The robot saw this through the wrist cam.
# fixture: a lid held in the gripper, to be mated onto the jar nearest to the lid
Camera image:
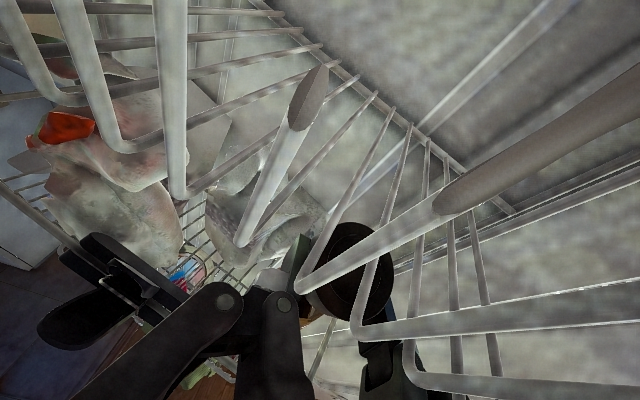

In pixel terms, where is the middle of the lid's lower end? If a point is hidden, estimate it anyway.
[337, 269]
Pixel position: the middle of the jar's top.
[305, 287]
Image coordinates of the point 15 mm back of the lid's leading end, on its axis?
[352, 268]
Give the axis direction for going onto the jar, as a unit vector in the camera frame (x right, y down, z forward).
[-0.48, 0.54, 0.69]
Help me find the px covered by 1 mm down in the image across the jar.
1.7
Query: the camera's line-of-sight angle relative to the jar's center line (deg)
29°
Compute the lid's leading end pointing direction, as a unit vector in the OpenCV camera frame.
[-0.40, 0.32, 0.86]
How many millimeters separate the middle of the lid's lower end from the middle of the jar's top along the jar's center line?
33.0 mm
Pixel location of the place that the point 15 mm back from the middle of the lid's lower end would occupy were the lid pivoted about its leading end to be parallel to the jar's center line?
[354, 260]
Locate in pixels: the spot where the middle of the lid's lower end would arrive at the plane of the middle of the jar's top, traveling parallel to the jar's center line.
[310, 285]
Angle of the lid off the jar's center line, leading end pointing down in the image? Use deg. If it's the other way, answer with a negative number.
-11
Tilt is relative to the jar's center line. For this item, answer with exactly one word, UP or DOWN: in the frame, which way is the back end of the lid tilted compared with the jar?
DOWN
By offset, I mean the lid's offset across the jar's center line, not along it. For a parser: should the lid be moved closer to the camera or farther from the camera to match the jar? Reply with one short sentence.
It should be moved closer to the camera.
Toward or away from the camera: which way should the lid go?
Toward the camera
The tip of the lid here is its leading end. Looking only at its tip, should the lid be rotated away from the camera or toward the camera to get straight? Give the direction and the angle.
Toward the camera, 12°
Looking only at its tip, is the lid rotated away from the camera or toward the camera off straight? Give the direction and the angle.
Away from the camera, 12°
